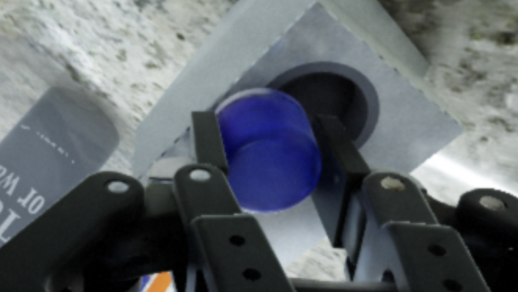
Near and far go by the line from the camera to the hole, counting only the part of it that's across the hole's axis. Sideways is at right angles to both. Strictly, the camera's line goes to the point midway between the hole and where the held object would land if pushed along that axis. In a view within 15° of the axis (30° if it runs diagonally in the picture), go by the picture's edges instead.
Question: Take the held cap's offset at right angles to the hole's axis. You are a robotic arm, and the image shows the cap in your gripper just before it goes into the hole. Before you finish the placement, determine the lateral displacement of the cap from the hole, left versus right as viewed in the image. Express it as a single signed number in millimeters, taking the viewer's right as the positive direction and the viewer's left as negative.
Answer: -17 mm
